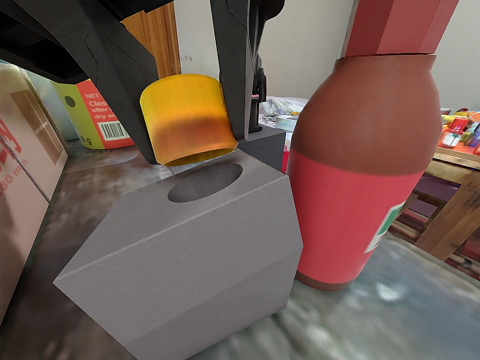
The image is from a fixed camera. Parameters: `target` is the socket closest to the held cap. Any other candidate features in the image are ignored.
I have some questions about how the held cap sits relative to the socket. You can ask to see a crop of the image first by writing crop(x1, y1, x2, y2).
crop(90, 40, 270, 220)
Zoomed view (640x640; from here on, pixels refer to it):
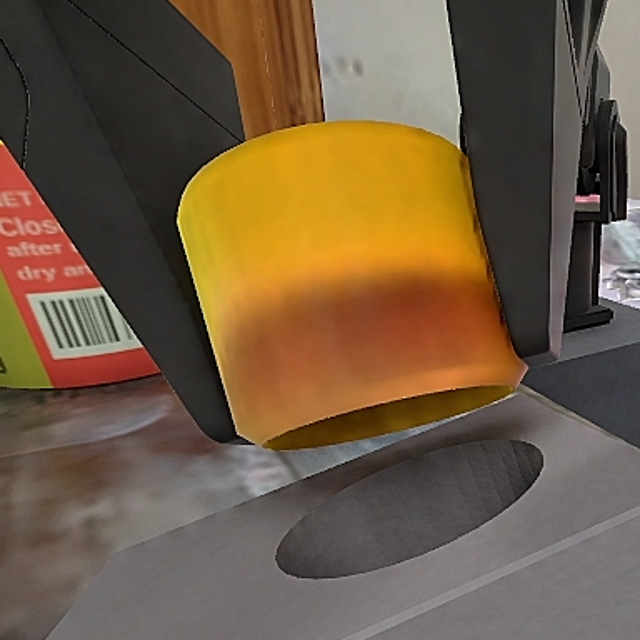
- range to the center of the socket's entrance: 7.9 cm
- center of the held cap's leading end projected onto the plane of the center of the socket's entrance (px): (425, 494)
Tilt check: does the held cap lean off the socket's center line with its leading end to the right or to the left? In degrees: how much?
8° left
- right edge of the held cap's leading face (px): (525, 388)
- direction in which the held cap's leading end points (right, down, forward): [0.25, 0.97, 0.06]
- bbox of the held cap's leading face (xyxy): [248, 380, 527, 453]
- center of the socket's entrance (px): (411, 498)
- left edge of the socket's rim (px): (275, 553)
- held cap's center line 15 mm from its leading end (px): (361, 296)
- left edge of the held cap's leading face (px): (251, 452)
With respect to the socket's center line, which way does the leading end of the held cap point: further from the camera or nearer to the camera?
nearer
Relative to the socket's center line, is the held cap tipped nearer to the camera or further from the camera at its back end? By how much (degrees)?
19° further
